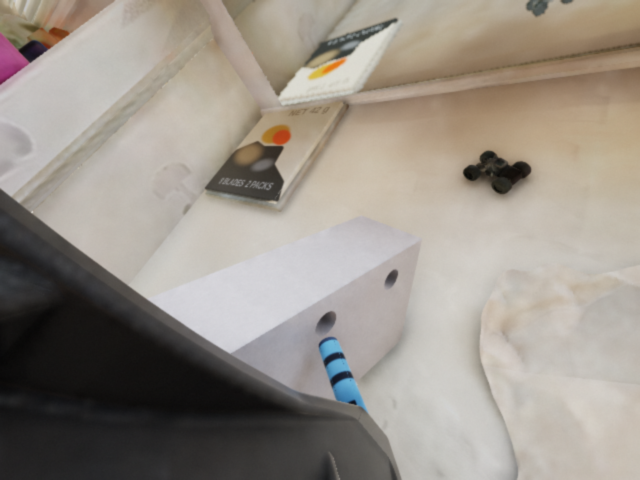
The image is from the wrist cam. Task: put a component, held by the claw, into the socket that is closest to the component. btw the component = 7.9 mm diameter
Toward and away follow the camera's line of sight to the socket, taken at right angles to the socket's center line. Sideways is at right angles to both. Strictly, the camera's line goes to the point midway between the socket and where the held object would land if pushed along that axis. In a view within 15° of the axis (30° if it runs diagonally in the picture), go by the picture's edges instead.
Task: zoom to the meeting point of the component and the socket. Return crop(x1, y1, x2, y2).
crop(260, 260, 430, 430)
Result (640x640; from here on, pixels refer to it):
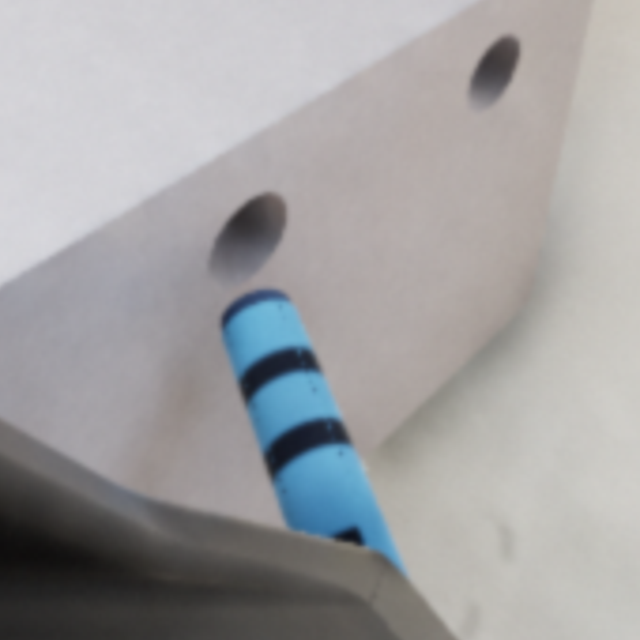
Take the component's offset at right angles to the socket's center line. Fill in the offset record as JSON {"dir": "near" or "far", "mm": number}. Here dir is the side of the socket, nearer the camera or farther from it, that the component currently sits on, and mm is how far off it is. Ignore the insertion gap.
{"dir": "near", "mm": 1.7}
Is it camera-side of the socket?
Yes.
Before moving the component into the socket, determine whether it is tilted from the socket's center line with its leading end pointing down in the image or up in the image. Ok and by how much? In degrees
24° up
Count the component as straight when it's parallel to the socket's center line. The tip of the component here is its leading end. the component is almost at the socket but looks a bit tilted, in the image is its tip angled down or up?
its tip is angled up.
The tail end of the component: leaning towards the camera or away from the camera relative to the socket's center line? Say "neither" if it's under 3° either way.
towards
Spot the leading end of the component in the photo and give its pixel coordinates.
(254, 310)
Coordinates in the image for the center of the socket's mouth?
(249, 240)
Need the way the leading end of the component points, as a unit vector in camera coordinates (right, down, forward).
[-0.30, -0.55, 0.78]
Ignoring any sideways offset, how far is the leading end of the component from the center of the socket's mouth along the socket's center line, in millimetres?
6.2 mm
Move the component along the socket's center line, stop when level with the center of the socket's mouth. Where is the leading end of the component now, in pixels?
(213, 274)
